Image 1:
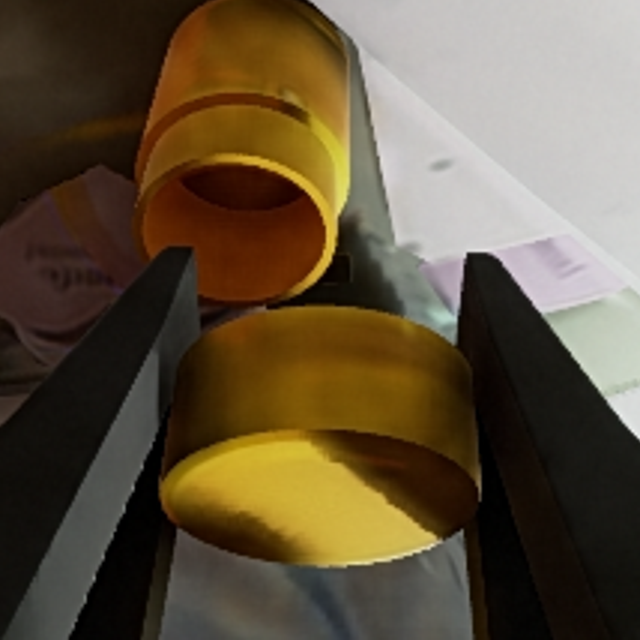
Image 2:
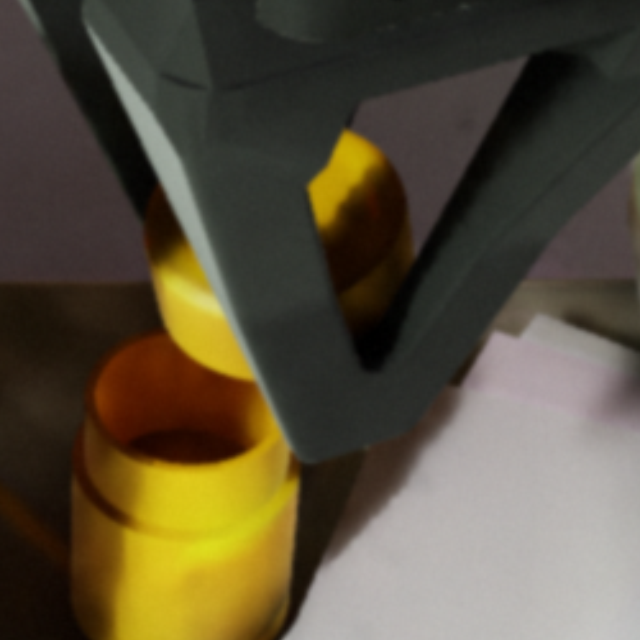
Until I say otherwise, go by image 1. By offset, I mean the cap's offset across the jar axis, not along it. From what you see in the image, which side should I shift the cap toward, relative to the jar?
The left
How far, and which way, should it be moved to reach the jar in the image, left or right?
11.0 mm left
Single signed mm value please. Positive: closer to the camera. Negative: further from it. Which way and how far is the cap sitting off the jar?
6.2
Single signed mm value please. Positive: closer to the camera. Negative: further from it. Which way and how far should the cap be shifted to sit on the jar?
-6.2
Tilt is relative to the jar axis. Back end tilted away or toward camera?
away
